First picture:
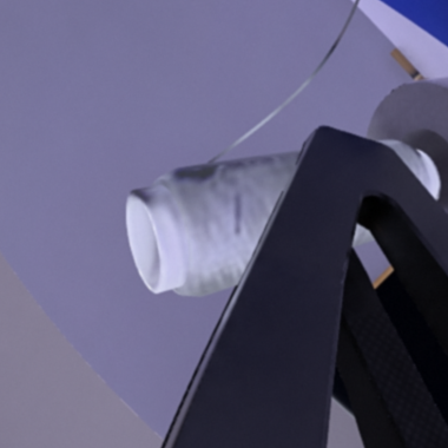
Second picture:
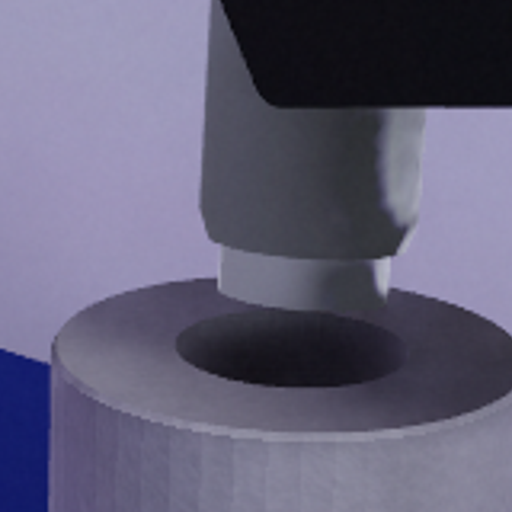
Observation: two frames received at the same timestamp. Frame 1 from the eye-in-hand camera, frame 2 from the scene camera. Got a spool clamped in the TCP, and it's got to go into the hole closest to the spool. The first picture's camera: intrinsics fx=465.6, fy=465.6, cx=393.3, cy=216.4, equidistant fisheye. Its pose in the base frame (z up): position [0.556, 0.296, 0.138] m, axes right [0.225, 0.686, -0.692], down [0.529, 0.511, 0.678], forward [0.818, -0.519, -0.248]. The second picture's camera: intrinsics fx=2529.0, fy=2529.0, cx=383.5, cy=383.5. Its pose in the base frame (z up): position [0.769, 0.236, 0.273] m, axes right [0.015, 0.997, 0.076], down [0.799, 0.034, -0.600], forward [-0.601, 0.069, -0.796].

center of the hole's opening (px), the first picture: (426, 173)
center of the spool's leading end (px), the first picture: (413, 181)
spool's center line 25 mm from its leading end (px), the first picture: (322, 201)
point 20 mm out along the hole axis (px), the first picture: (357, 197)
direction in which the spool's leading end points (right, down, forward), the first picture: [0.66, -0.19, 0.73]
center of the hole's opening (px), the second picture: (292, 347)
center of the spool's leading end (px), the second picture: (302, 296)
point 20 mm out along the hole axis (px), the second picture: (302, 120)
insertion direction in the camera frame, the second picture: [-0.06, 0.94, 0.34]
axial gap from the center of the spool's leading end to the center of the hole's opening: 4.8 mm
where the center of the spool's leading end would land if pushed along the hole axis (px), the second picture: (300, 349)
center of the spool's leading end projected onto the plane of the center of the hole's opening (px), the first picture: (427, 176)
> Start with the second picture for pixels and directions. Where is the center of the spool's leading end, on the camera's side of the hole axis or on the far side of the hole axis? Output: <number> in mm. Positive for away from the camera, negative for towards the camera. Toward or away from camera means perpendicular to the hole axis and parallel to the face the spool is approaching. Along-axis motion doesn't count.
-0.4
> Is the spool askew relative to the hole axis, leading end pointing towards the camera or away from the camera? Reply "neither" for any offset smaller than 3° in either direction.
towards
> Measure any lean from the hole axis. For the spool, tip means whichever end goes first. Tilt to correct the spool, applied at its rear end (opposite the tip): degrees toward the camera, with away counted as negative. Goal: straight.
7°
